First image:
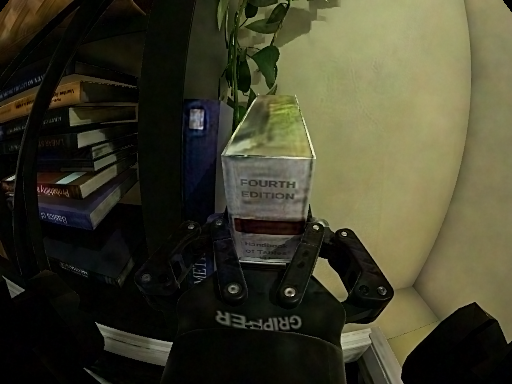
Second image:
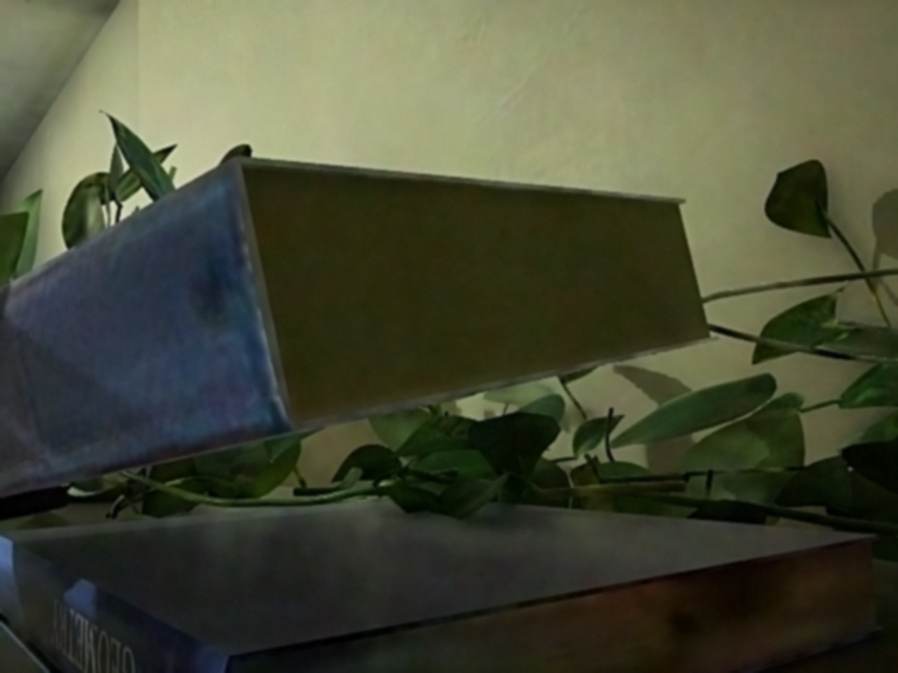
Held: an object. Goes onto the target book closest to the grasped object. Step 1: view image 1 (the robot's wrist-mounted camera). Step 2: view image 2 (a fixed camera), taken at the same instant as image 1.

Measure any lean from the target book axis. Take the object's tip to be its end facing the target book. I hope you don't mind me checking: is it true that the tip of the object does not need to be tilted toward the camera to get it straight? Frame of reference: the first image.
No
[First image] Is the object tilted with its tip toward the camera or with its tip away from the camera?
It's tilted 11° with its tip away from the camera.
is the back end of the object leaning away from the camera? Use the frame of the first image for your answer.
no
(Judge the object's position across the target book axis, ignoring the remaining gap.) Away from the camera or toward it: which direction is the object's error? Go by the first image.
Toward the camera.
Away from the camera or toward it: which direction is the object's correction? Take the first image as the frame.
Away from the camera.
